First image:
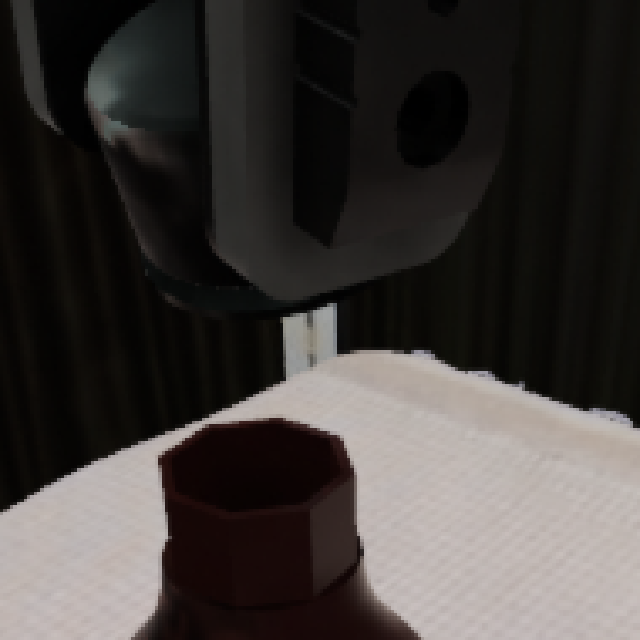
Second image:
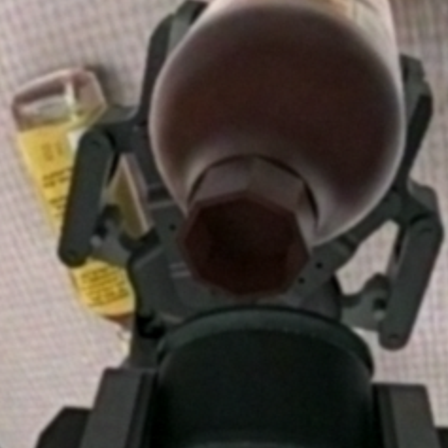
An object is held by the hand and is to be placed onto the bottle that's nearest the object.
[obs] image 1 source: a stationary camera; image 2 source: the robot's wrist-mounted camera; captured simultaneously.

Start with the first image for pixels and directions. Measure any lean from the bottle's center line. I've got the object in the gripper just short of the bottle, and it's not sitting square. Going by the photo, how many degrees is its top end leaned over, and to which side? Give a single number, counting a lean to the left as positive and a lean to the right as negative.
11.5°

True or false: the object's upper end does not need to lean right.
false

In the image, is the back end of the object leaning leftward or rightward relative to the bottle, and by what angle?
Leftward, 11.5°

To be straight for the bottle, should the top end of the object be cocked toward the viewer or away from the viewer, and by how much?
Away from the viewer, 12.1°

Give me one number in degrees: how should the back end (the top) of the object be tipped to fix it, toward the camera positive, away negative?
-12.1°

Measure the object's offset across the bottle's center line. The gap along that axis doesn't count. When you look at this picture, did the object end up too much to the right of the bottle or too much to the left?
right

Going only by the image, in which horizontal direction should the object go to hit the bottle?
Leftward

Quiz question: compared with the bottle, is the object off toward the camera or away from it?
Toward it

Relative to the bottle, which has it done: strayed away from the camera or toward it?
toward

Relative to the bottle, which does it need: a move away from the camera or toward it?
away
